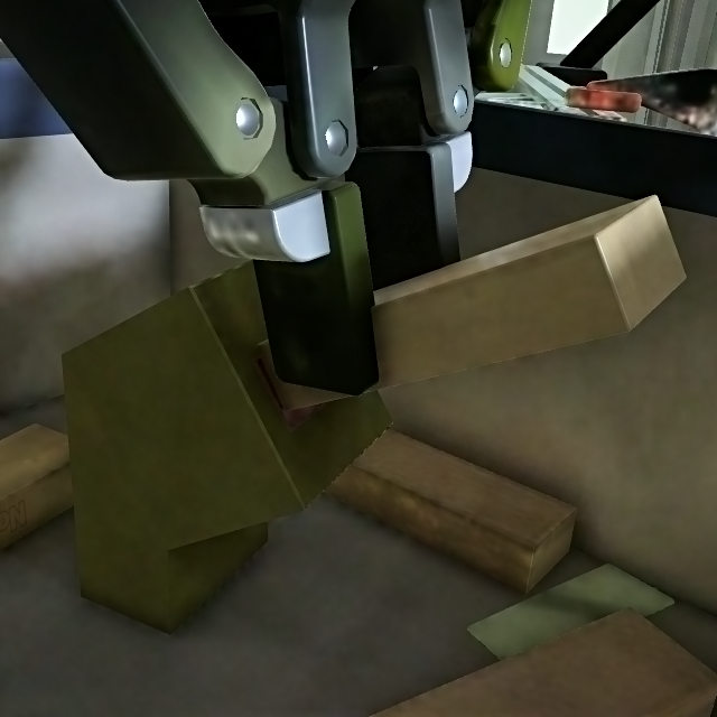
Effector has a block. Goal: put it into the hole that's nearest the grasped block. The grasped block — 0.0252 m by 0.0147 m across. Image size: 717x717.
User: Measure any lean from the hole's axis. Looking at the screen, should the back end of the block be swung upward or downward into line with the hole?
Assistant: upward
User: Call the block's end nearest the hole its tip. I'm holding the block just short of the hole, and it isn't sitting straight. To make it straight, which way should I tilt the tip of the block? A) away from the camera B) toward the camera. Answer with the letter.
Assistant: B
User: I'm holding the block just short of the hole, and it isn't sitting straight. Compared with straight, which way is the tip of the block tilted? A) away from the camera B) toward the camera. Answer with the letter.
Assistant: A
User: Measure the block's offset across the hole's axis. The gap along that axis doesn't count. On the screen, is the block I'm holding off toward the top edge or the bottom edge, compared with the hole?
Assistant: top
